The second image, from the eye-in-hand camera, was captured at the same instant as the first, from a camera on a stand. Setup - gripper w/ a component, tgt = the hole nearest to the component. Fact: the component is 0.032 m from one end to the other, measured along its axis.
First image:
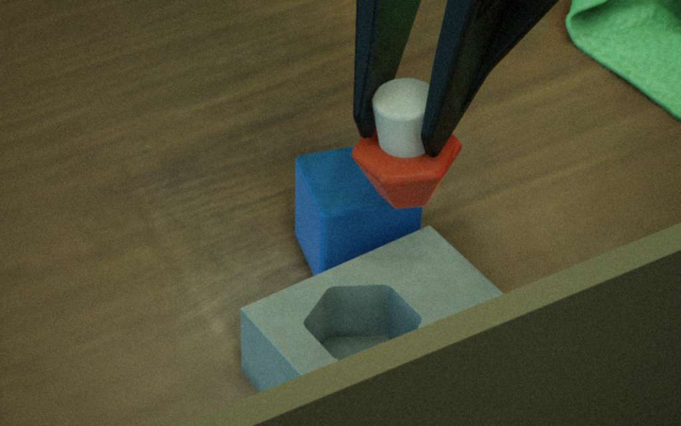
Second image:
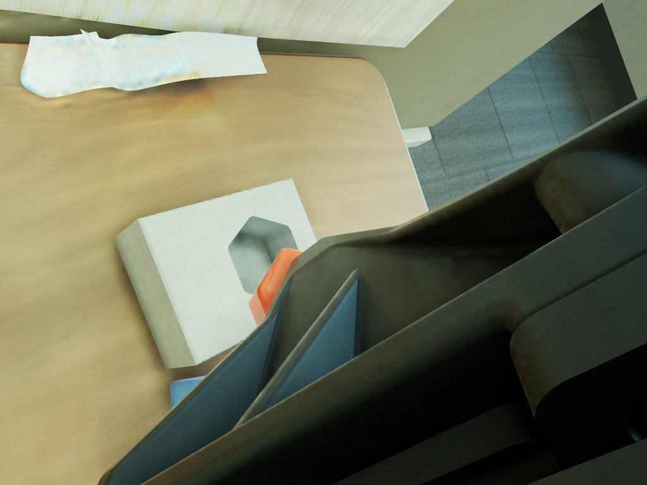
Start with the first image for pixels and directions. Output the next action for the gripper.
Swing the component's tail end 4 degrees to the right, pivoting on its leading end. Move the component 10.2 mm to the left and 24.8 mm nearer to the camera. Then push it straight in.
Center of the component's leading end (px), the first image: [407, 191]
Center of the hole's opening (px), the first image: [362, 321]
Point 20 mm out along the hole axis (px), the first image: [365, 265]
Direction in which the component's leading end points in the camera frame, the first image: [0.05, 0.74, 0.67]
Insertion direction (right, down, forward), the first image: [-0.02, 0.76, 0.65]
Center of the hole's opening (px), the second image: [268, 257]
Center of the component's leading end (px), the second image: [270, 307]
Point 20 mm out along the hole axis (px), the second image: [301, 244]
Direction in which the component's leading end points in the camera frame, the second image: [-0.67, 0.24, 0.70]
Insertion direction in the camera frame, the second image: [-0.62, 0.24, 0.75]
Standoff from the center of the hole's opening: 24.9 mm
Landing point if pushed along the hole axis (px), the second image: [228, 318]
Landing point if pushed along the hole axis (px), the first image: [403, 260]
